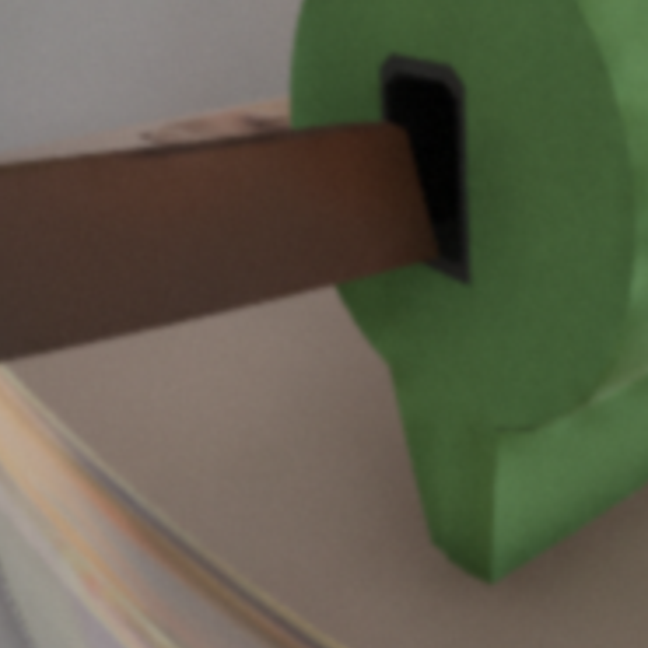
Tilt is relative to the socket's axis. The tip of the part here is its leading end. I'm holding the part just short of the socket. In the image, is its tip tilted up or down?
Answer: Down
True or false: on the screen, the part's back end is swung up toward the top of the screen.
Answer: True
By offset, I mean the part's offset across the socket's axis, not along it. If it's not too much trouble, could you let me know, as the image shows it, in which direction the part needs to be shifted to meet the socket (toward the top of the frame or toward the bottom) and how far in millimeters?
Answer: Toward the top of the frame, 1.9 mm
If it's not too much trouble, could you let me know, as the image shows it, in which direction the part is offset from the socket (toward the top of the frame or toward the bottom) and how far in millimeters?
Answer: Toward the bottom of the frame, 1.9 mm
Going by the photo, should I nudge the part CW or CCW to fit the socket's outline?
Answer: Nudge it 25° CW.
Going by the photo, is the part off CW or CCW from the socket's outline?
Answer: It's off 25° CCW.
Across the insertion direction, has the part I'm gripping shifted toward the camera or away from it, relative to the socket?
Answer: It has shifted toward the camera.
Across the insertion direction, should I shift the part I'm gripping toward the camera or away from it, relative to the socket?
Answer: I should shift it away from the camera.
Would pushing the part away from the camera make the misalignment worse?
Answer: No
